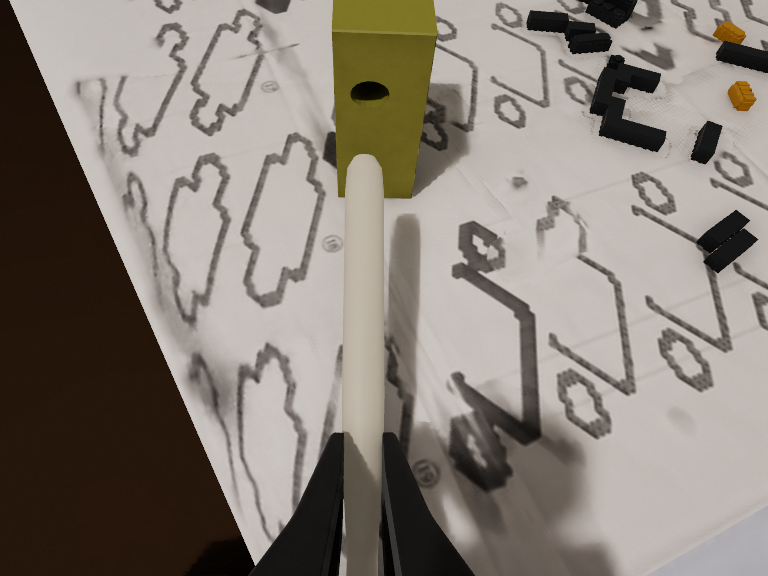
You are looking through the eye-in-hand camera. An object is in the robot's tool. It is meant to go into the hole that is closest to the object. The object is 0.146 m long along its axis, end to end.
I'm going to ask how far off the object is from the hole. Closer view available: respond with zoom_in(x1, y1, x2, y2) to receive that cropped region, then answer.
zoom_in(220, 60, 470, 310)
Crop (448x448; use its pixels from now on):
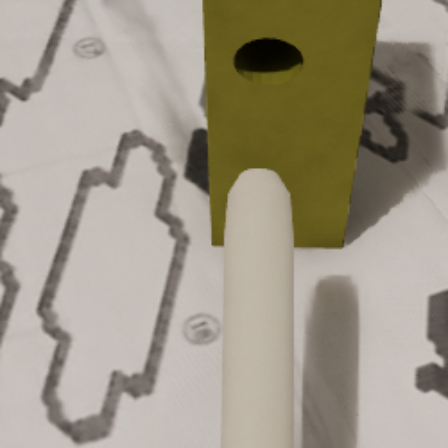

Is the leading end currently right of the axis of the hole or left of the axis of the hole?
left

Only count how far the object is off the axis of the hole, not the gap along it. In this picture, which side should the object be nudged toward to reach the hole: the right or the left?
It should be nudged toward the right.

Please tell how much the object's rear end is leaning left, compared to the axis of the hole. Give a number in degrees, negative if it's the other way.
0.6

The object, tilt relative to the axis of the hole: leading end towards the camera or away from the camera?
towards

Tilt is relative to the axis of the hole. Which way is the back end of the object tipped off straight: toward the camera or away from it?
The back end is tipped away from the camera.

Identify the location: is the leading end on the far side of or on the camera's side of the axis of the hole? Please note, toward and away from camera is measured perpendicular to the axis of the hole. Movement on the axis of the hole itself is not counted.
far side

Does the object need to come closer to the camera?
Yes.

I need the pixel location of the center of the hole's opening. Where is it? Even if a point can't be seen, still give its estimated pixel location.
(268,62)

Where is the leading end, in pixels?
(259,175)

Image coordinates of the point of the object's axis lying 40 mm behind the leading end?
(258,386)

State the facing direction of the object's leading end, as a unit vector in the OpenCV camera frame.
[-0.01, -0.96, 0.28]

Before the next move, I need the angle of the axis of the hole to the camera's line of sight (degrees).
39.2 deg

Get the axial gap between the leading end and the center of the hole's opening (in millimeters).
28 mm

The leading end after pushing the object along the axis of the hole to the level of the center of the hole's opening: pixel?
(258,69)
